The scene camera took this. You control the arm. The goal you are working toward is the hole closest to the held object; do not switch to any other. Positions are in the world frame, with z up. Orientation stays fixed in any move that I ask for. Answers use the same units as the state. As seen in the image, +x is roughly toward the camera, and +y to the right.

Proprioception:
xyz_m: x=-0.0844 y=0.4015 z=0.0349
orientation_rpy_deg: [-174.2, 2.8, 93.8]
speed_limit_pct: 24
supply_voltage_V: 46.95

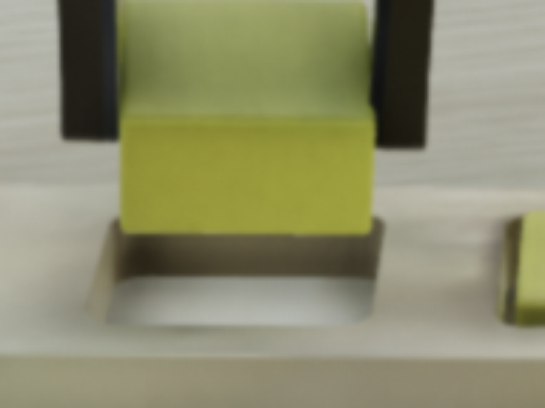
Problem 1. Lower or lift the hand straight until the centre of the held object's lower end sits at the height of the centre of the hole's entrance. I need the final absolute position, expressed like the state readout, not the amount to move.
x=-0.0844 y=0.4015 z=0.0212
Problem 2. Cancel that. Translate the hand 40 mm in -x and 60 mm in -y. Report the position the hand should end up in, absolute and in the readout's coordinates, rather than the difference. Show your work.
Now at x=-0.0844 y=0.4015 z=0.0349
Move by x=-0.0400 y=-0.0600 z=0.0000
x: -0.0844 - 0.0400 = -0.1244
y: 0.4015 - 0.0600 = 0.3415
z: 0.0349 + 0.0000 = 0.0349
Final answer: x=-0.1244 y=0.3415 z=0.0349
